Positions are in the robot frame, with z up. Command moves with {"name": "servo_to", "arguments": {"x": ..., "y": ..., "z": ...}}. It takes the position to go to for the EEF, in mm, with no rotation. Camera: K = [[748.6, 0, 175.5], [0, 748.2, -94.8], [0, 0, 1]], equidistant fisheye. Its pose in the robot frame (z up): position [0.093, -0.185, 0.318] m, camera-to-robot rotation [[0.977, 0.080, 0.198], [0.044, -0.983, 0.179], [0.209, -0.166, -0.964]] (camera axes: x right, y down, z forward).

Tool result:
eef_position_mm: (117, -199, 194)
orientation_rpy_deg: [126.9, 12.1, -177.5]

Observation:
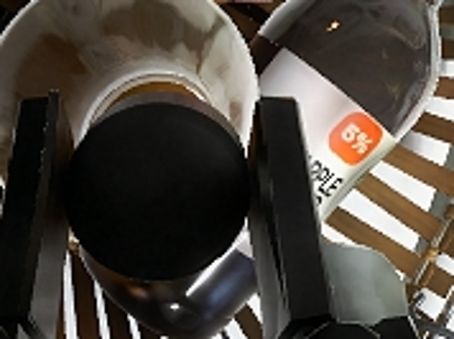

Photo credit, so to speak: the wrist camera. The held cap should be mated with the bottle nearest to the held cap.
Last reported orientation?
[126.9, 12.1, -177.5]
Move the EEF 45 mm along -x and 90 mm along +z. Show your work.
Now at (117, -199, 194)
Move by (-45, 0, 90)
x: 117 - 45 = 72
y: -199 + 0 = -199
z: 194 + 90 = 284
Answer: {"name": "servo_to", "arguments": {"x": 72, "y": -199, "z": 284}}
